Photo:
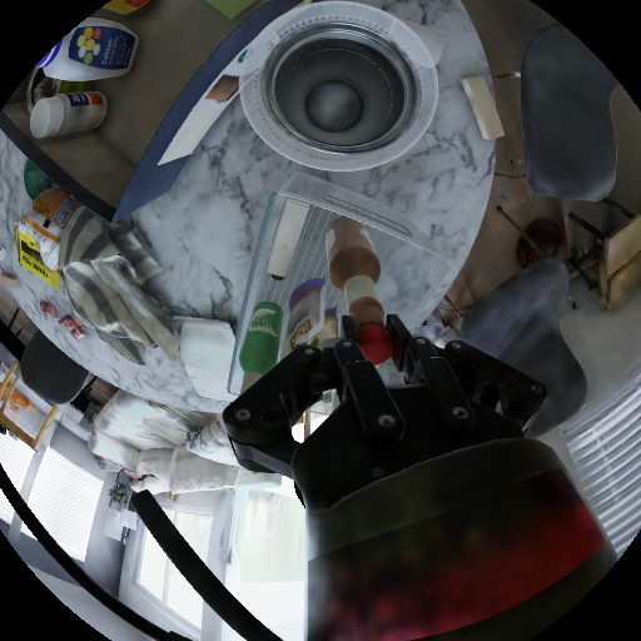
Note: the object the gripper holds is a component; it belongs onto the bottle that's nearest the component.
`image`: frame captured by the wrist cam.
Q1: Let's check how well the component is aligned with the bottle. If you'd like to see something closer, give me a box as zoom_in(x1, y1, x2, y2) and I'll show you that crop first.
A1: zoom_in(300, 270, 430, 400)
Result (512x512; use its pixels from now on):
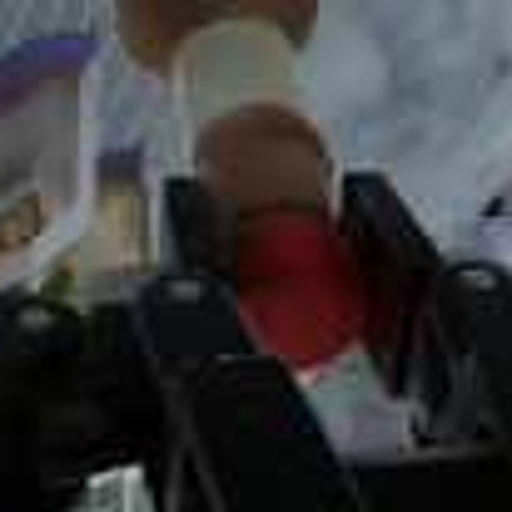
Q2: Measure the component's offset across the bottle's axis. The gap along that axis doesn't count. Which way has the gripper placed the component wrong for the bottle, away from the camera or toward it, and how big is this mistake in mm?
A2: Toward the camera, 1.9 mm.
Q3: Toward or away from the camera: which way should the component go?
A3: Away from the camera
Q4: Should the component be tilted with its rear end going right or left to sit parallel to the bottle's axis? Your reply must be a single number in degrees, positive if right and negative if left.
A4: -0.2
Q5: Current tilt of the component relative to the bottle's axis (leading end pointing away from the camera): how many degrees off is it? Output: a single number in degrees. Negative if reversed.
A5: -0.6
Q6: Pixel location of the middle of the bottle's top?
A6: [276, 250]
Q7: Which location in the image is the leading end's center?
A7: [278, 271]
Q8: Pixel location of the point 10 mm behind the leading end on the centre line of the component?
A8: [286, 316]
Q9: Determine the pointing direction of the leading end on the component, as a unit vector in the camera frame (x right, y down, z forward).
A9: [0.00, -0.65, 0.76]
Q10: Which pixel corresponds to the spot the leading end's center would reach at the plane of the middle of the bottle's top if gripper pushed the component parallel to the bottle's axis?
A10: [272, 242]
